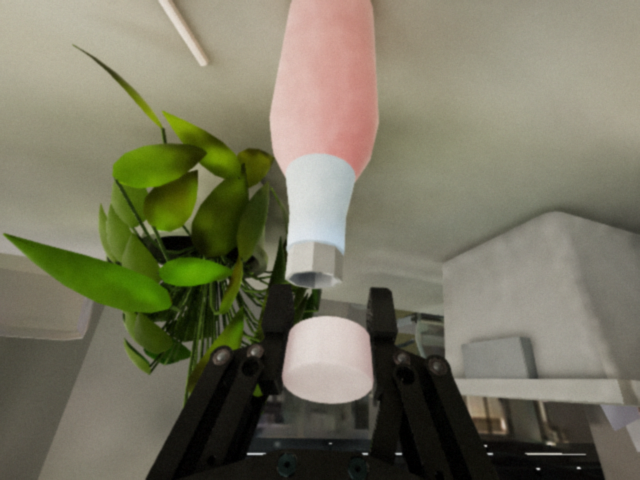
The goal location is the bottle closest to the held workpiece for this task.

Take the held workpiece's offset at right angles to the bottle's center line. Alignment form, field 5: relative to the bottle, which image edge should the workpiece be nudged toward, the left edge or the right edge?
Left edge
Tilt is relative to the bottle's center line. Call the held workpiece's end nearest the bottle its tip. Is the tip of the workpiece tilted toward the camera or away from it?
away
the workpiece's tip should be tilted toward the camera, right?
yes
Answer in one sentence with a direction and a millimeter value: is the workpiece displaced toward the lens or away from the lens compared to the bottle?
It is displaced 9 mm toward the lens.
